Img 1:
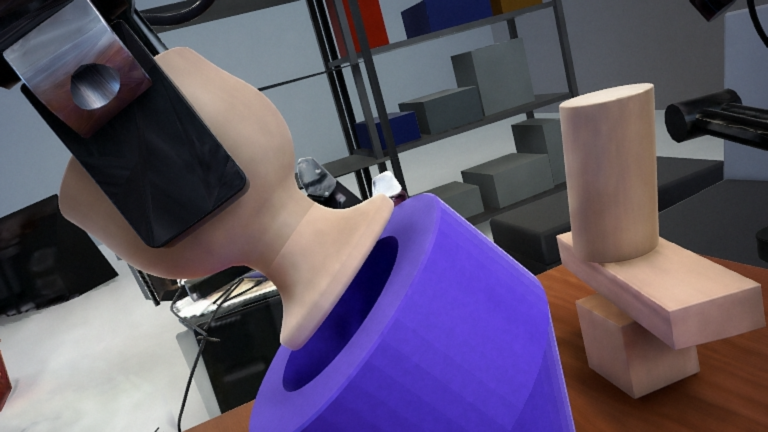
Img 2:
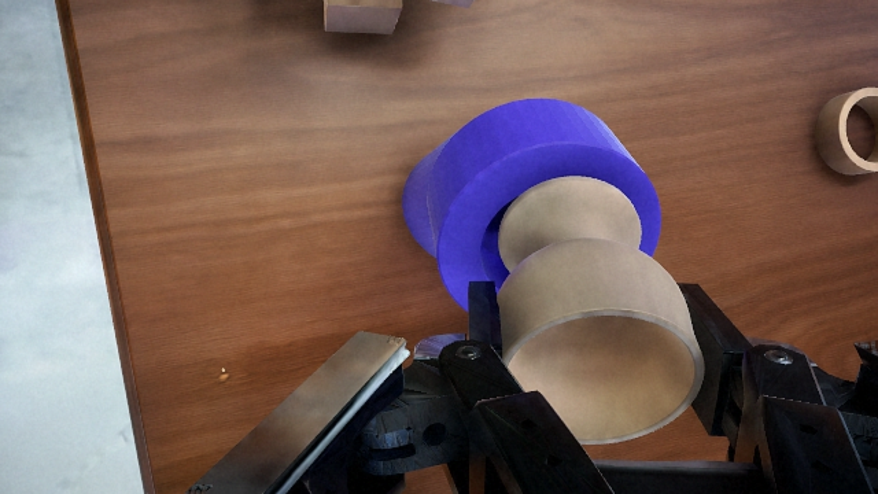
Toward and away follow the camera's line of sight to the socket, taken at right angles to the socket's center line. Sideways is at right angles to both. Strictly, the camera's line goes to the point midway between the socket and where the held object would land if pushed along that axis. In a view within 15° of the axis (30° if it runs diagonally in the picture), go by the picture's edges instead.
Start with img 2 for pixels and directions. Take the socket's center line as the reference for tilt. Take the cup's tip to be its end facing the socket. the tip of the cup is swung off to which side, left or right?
right

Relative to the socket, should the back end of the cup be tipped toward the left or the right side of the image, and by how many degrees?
Toward the right side, 9 degrees

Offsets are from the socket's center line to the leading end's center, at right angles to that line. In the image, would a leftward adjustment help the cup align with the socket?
Yes

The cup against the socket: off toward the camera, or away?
toward the camera

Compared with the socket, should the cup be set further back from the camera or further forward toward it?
Further back

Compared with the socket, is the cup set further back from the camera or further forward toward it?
Further forward
